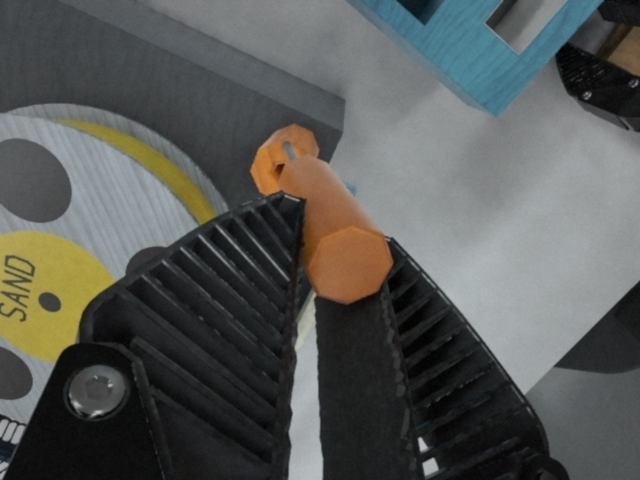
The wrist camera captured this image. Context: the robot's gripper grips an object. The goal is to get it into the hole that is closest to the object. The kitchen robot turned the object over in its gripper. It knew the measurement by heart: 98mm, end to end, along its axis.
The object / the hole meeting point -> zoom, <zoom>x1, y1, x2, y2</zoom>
<zoom>220, 70, 370, 220</zoom>
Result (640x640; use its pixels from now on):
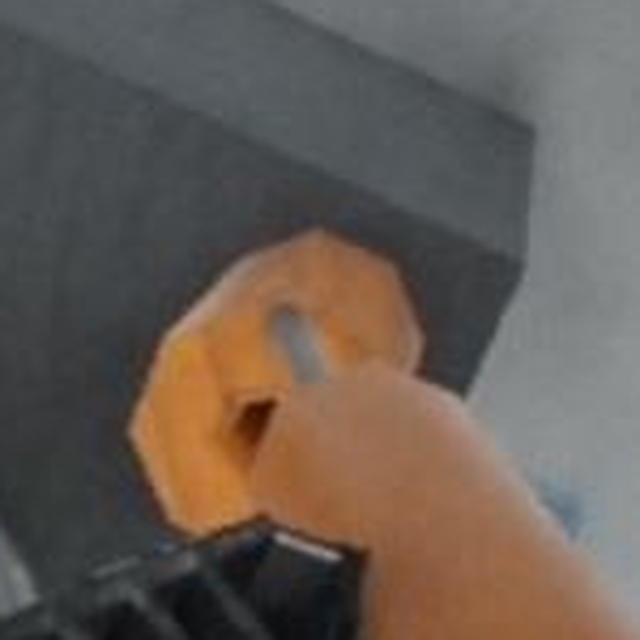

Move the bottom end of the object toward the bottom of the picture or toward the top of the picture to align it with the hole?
down

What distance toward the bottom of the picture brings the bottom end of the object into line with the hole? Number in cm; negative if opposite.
1.09

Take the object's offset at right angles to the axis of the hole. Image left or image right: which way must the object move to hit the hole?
Image left

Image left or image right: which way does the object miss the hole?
Image right

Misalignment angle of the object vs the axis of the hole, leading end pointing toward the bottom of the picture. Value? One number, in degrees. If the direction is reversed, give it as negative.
-1

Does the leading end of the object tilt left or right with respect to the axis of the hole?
left

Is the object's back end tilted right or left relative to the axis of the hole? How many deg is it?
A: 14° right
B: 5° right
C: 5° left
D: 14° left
A
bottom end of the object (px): (282,320)
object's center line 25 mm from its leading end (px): (318,388)
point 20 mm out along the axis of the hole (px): (223,497)
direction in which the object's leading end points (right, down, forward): [-0.18, -0.40, 0.90]
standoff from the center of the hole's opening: 0.28 cm
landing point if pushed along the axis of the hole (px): (286,313)
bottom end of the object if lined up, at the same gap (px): (255,443)
